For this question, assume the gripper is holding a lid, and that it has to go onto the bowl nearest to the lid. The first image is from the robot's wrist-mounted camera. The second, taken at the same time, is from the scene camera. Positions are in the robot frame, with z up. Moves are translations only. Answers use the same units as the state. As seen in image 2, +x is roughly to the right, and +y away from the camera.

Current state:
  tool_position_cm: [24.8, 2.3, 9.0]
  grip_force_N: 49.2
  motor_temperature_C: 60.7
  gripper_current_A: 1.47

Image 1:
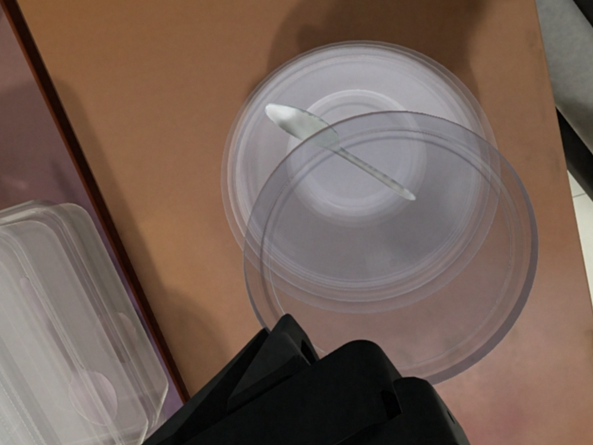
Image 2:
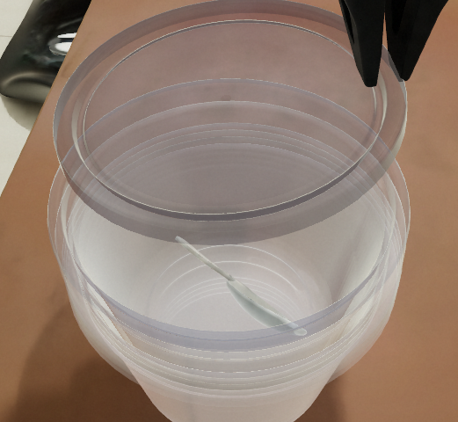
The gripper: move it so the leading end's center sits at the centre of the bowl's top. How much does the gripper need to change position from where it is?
[0.0, -3.0, -0.7]
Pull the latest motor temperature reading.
60.7 C
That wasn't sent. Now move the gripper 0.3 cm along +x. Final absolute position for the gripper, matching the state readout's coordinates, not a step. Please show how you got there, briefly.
Now at [24.8, 2.3, 9.0]
Move by [0.3, 0.0, 0.0]
x: 24.8 + 0.3 = 25.1
y: 2.3 + 0.0 = 2.3
z: 9.0 + 0.0 = 9.0
Answer: [25.1, 2.3, 9.0]
